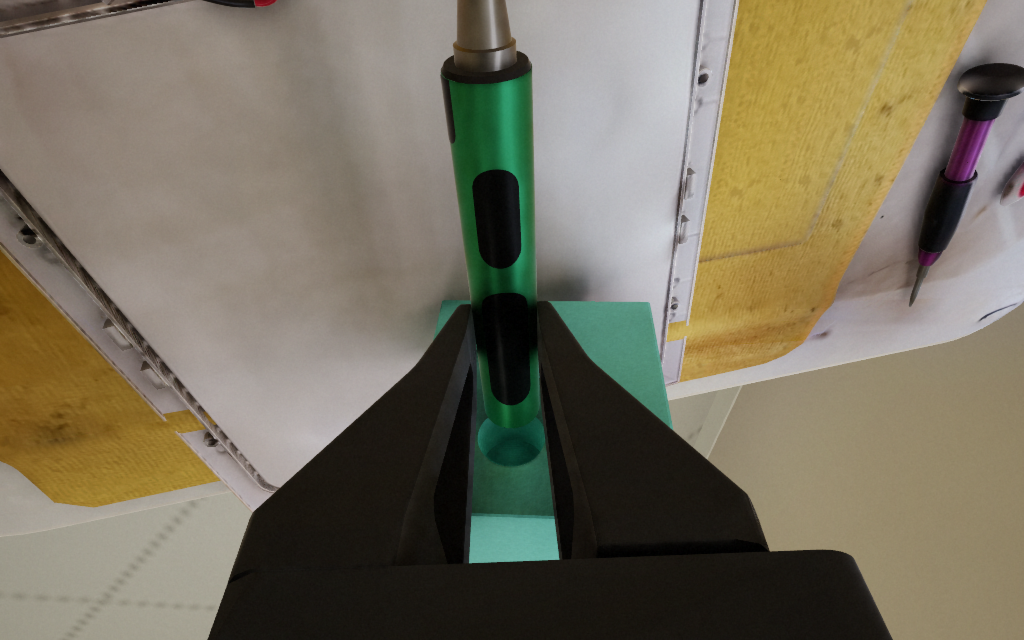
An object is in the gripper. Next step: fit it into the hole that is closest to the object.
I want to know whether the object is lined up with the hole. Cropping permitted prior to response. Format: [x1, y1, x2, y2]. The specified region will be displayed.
[390, 240, 690, 540]
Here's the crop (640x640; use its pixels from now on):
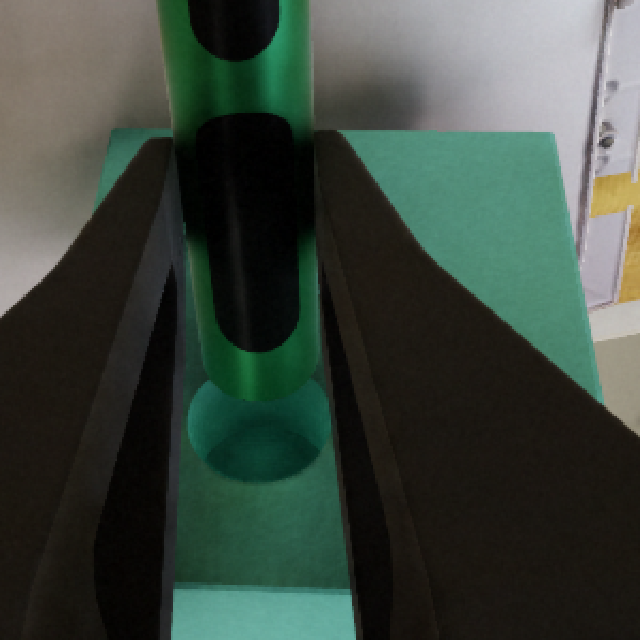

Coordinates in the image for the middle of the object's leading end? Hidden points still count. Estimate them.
(260, 356)

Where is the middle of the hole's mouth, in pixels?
(259, 419)

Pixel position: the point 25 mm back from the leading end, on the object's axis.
(251, 229)

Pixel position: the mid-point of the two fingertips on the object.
(246, 175)

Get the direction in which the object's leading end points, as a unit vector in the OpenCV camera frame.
[0.05, 0.73, 0.68]

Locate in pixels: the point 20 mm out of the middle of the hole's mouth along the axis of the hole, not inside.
(252, 323)

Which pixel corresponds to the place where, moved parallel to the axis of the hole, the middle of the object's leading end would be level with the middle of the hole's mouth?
(261, 367)

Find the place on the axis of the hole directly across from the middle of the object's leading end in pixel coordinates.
(258, 408)

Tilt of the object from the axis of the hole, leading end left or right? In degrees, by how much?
0°

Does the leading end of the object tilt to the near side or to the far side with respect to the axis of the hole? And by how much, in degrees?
0°

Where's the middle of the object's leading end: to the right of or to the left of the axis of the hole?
Right

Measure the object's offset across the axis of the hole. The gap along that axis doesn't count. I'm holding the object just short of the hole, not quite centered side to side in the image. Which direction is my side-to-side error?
Rightward.

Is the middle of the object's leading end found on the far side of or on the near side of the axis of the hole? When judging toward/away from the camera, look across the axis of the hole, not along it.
Far side
